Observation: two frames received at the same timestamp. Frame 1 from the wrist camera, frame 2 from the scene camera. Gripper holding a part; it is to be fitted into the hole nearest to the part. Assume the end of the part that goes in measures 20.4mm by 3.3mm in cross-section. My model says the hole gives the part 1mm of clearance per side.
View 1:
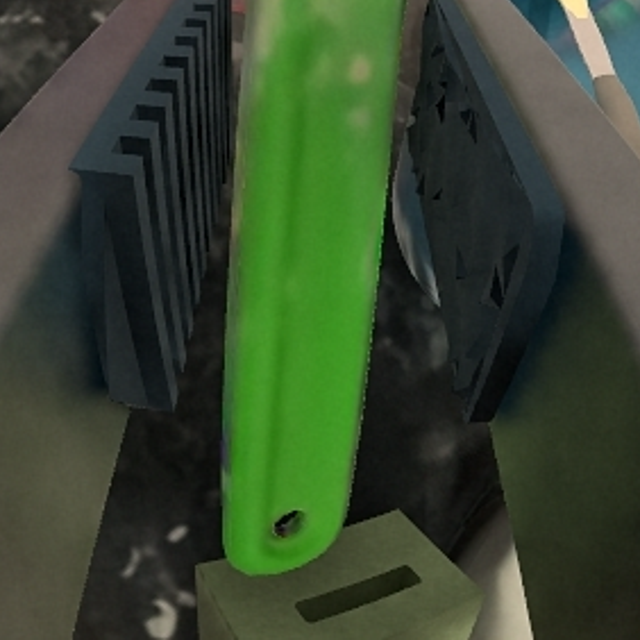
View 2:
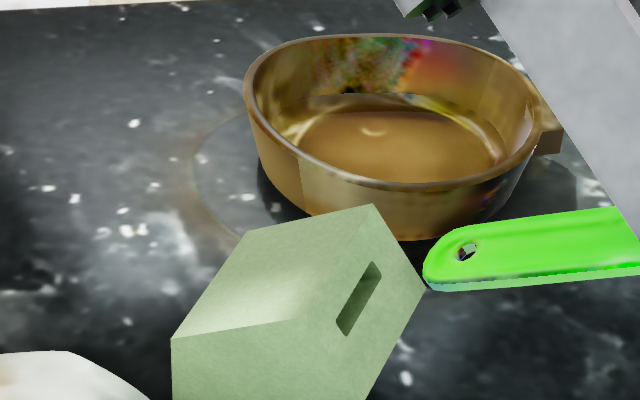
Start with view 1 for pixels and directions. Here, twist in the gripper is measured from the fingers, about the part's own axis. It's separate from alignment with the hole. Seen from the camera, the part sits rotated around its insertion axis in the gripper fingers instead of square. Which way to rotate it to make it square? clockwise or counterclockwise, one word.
clockwise
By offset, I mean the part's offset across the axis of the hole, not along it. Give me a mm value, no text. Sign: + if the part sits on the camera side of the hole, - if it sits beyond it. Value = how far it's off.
5
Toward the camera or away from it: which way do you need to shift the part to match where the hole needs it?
Away
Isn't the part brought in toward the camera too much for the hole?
Yes
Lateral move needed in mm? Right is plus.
13 mm
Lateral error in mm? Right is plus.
-13 mm
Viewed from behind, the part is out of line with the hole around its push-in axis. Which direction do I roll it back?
Clockwise
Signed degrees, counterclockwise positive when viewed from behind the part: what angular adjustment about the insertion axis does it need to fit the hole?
-5.4
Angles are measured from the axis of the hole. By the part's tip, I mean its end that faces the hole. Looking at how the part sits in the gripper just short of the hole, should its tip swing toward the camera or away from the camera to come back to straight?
Its tip should swing 3.4° away from the camera.
